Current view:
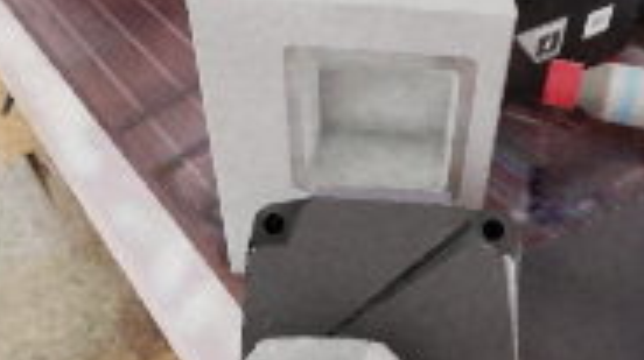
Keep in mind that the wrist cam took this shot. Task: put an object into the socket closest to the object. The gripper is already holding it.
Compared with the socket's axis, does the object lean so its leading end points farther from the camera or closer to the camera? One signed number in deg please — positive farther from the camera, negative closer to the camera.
-5

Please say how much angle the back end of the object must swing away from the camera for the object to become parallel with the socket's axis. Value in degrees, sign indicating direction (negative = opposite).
-5

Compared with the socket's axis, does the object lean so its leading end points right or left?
Left

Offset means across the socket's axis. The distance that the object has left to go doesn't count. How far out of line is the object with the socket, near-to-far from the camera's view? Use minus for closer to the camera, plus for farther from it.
+36 mm

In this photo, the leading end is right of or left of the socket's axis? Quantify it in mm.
5 mm right

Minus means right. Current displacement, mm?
-5 mm
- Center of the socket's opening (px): [377, 130]
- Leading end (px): [377, 228]
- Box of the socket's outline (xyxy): [298, 59, 461, 191]
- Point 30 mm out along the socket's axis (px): [369, 181]
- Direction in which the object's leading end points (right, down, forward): [0.00, -0.71, 0.71]
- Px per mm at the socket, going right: 2.7
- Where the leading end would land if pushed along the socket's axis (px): [380, 203]
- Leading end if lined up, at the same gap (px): [373, 154]
